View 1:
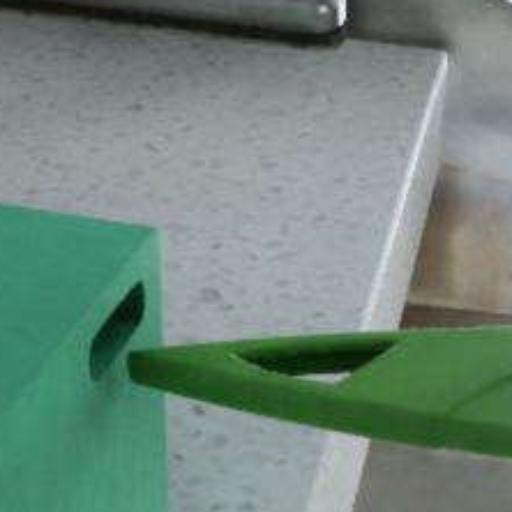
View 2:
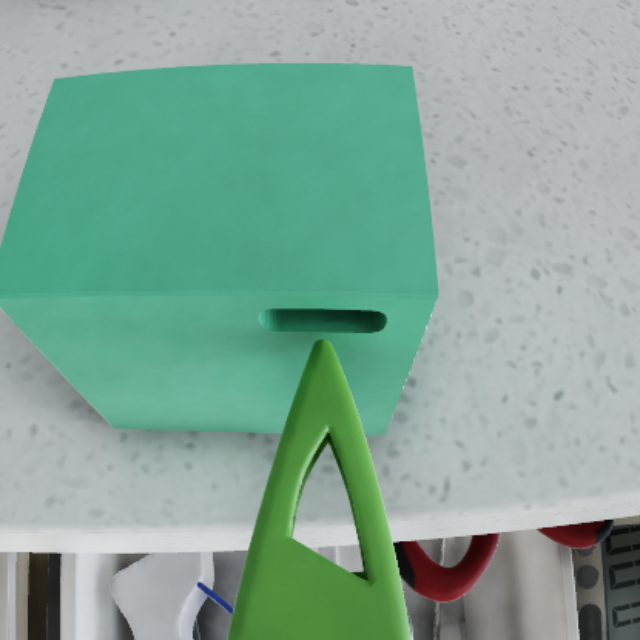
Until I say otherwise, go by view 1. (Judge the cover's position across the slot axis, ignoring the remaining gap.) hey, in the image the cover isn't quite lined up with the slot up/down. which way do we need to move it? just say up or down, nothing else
up

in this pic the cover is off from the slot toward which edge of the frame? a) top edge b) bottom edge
b

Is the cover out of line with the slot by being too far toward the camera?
No

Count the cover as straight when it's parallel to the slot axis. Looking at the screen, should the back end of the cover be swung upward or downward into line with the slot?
downward

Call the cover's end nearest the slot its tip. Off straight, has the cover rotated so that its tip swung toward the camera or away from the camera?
Away from the camera
